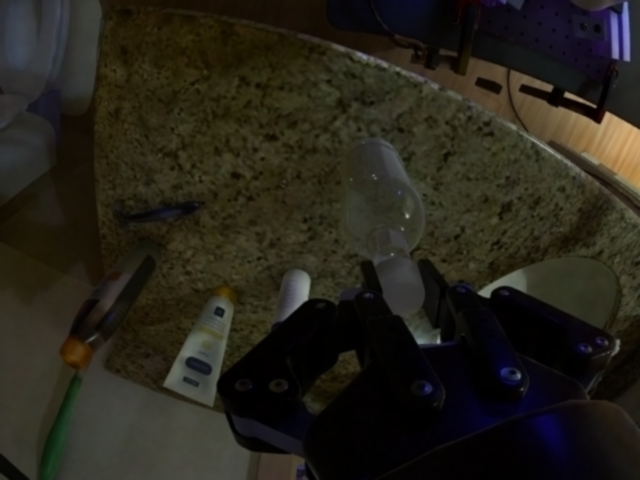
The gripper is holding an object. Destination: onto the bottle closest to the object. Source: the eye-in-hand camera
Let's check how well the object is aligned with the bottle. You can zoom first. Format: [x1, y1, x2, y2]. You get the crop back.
[320, 210, 430, 320]
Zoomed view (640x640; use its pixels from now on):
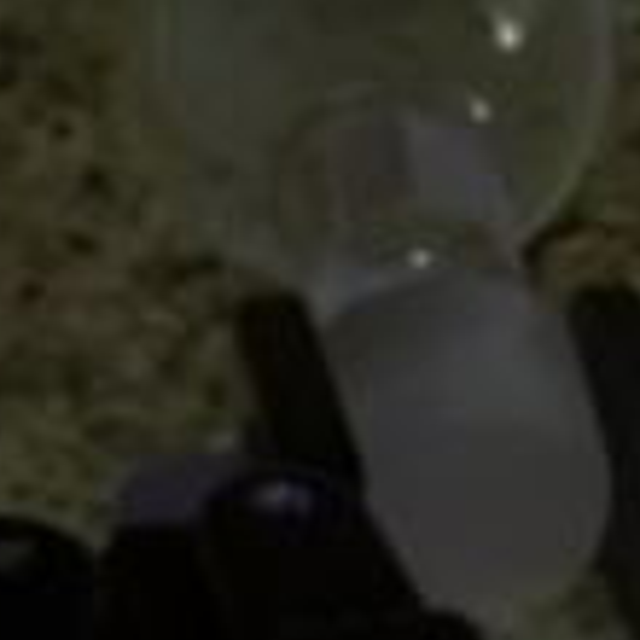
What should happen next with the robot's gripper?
Shift the object 2.0 mm to the near side. Then push it straight on.
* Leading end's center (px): (434, 389)
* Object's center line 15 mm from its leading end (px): (459, 502)
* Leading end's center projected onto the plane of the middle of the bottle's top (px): (417, 305)
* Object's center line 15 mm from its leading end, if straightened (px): (456, 499)
